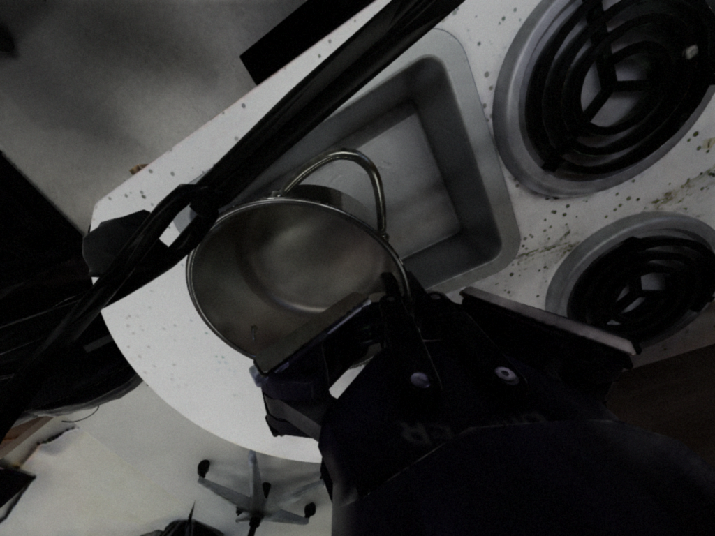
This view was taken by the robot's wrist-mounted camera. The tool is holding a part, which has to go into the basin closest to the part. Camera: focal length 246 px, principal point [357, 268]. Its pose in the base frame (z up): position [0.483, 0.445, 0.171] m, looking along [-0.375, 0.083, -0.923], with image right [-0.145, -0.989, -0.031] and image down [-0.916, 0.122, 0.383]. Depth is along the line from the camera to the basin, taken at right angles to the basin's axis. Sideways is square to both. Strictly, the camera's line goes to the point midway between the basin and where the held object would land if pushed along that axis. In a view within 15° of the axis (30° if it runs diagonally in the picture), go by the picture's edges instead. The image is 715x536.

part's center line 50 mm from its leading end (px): [305, 295]
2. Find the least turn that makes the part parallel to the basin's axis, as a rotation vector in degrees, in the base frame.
[1, 10, 0]
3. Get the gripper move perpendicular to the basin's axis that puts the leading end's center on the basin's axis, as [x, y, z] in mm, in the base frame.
[11.3, -23.7, 0.0]
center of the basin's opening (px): [346, 233]
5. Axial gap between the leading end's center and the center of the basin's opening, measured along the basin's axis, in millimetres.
Hard to tell at this size: probably 0 to 21 mm. A closer look would help.
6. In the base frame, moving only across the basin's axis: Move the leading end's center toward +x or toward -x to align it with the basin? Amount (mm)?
+x, 11 mm
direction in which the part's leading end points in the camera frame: [0.02, -0.54, 0.84]
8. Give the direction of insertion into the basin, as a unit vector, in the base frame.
[0.00, 0.00, -1.00]
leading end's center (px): [317, 256]
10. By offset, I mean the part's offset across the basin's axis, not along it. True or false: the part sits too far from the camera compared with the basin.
True
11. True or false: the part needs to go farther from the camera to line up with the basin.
False
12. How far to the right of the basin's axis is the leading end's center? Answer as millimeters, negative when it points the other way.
-14
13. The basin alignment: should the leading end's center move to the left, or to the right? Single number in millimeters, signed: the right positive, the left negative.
14
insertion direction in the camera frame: [0.03, -0.38, 0.92]
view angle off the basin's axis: 15 degrees
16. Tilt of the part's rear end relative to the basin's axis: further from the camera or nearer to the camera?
further
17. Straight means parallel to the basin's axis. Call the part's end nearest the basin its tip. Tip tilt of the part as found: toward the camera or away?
As found, the tip is tilted 9° toward the camera.
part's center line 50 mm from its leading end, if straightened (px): [303, 283]
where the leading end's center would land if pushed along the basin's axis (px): [321, 249]
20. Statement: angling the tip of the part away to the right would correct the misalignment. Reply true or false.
true
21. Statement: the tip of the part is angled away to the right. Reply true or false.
false
